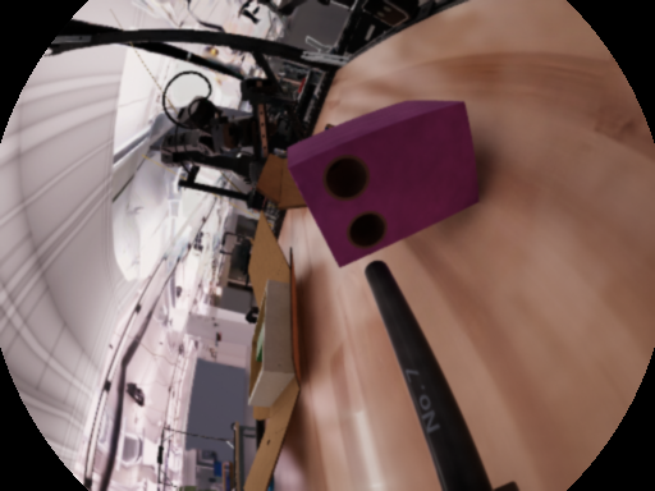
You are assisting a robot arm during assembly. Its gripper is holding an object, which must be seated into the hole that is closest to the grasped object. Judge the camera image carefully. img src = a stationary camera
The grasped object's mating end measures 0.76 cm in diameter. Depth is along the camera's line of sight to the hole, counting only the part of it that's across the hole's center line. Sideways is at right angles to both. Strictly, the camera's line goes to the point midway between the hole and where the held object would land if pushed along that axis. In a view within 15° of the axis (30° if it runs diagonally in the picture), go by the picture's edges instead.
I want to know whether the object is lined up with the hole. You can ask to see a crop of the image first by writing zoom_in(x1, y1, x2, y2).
zoom_in(260, 160, 440, 340)
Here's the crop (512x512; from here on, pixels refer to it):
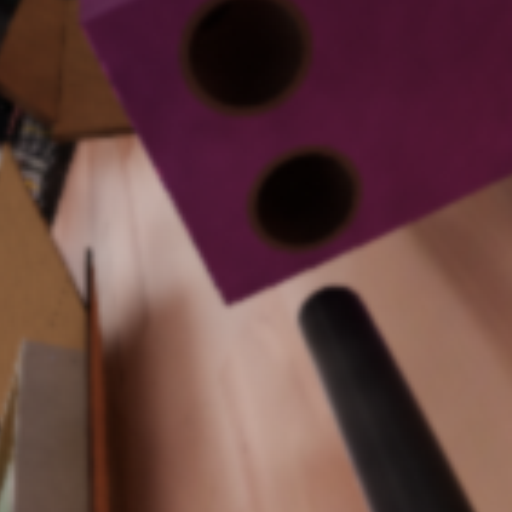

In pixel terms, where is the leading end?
(325, 303)

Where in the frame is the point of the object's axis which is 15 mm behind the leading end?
(372, 404)

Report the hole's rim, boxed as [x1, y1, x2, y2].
[255, 153, 354, 245]

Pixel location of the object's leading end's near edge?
(312, 282)

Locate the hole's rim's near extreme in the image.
(283, 161)

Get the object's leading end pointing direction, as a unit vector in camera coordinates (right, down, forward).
[-0.13, -0.53, 0.84]

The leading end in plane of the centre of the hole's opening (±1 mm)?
no

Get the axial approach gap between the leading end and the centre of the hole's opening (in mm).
17

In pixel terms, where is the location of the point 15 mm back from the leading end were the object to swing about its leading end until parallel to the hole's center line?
(377, 403)

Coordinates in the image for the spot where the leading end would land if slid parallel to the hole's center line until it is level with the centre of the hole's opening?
(280, 221)

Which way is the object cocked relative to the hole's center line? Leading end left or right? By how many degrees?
2° right

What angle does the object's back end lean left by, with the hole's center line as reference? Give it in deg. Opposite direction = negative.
+2
